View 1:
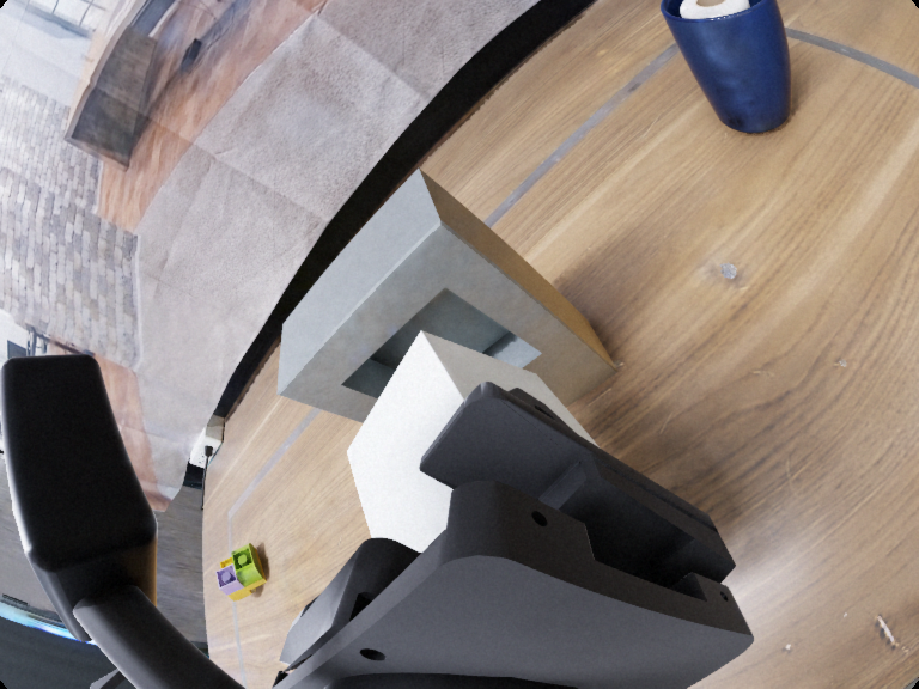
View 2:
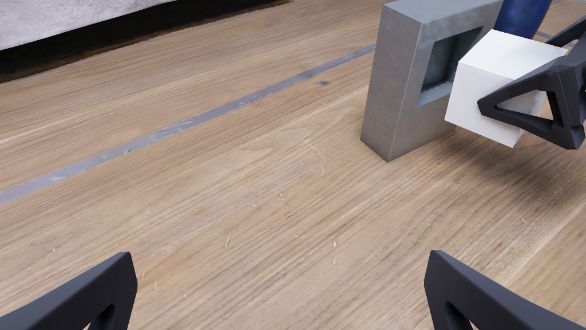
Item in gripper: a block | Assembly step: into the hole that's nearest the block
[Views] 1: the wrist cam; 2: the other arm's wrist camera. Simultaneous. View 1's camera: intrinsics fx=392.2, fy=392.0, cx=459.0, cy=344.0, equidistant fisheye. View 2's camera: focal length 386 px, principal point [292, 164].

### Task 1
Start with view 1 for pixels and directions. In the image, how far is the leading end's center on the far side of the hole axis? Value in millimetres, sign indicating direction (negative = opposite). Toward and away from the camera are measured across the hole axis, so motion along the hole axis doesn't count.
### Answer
-1
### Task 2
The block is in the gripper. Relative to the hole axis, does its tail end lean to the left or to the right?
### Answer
right
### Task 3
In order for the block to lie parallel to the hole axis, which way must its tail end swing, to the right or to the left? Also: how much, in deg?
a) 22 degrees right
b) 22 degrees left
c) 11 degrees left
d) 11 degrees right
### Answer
c
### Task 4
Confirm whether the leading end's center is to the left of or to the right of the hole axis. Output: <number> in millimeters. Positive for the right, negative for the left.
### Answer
-5
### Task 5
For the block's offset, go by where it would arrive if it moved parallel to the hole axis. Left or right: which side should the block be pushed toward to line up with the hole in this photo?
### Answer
right
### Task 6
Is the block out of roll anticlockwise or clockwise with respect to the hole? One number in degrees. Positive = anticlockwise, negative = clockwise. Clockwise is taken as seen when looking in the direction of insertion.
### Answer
8
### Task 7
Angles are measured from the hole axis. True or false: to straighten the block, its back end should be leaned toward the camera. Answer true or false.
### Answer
false
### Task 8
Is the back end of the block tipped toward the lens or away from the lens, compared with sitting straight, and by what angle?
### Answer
Toward the lens, 10°
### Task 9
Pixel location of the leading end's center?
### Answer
[445, 412]
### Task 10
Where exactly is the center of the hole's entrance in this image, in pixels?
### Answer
[445, 369]
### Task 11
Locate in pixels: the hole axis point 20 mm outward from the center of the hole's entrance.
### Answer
[455, 403]
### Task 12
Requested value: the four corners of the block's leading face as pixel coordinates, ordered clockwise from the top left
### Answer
[420, 329], [536, 373], [461, 467], [346, 451]
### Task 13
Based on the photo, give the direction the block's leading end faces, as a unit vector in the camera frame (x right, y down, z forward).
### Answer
[-0.39, -0.54, 0.75]
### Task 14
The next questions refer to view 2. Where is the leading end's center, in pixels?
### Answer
[467, 75]
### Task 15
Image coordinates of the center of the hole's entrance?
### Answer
[448, 67]
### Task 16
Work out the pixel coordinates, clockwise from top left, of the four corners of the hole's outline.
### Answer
[434, 41], [483, 25], [461, 88], [415, 107]
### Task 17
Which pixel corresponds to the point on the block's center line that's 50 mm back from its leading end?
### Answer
[522, 94]
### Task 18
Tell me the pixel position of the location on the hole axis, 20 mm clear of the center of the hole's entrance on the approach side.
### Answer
[465, 76]
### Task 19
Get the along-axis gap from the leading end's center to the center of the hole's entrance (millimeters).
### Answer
24 mm
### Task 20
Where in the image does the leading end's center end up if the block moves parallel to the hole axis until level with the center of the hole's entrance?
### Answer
[447, 65]
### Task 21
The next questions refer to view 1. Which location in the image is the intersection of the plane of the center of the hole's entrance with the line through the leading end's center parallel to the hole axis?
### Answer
[434, 370]
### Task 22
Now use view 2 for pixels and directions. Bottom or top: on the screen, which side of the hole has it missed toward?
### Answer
top
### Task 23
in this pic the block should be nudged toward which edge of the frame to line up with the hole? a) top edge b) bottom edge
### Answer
b
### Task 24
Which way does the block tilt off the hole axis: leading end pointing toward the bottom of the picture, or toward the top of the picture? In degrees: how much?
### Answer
down, 9 degrees
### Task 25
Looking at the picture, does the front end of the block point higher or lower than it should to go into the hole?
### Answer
lower
